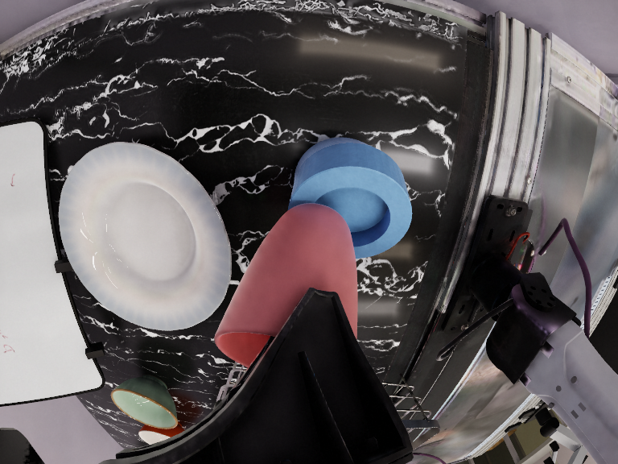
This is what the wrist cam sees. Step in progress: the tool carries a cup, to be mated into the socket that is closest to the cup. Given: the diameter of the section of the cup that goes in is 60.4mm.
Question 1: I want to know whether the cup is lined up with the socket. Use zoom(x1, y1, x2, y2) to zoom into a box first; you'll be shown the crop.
zoom(190, 160, 460, 430)
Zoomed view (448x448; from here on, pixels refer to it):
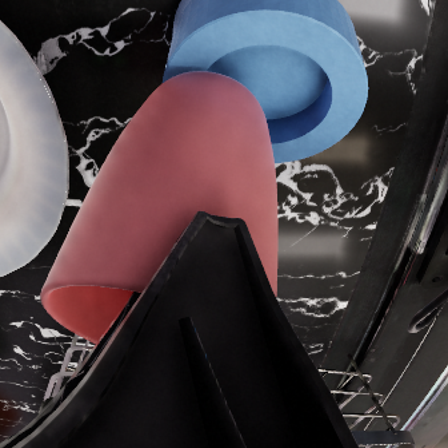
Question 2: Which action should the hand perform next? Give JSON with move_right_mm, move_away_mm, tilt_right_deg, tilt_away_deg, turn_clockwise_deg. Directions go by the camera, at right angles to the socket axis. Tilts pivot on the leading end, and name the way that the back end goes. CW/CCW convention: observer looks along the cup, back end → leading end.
{"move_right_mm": 25.9, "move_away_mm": -8.4, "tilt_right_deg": 5, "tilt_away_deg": 1, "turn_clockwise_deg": 0}
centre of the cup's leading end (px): x=207, y=112
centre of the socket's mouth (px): x=265, y=99
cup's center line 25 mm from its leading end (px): x=198, y=152
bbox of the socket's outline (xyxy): [197, 45, 332, 144]
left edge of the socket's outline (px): x=197, y=95
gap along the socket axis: 1.9 mm
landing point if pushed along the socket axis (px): x=208, y=109
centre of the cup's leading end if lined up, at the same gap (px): x=265, y=102
